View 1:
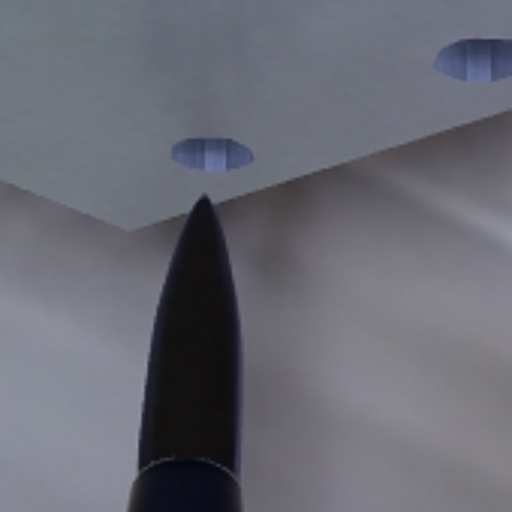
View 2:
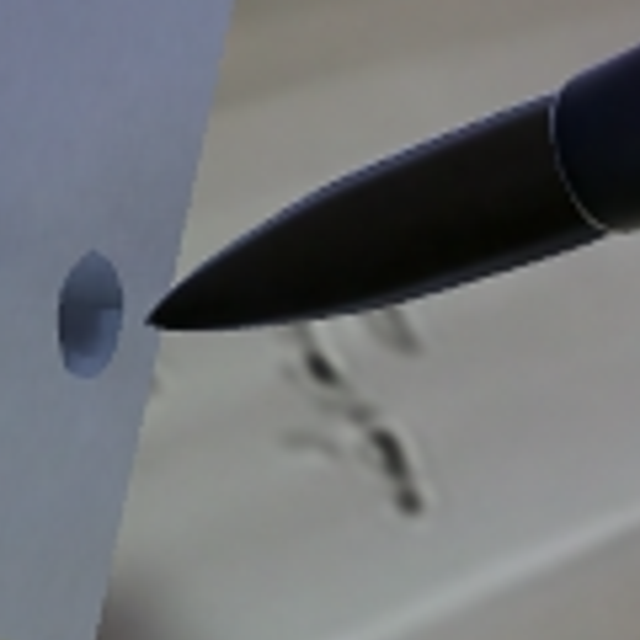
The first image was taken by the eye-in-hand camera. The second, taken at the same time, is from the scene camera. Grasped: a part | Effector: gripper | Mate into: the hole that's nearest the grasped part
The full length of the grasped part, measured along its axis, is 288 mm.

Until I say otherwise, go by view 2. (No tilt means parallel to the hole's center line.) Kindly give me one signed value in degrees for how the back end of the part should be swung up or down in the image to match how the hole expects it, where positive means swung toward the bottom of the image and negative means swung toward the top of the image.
+20°
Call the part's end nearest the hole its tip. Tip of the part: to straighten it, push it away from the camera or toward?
Toward
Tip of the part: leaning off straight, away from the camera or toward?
Away
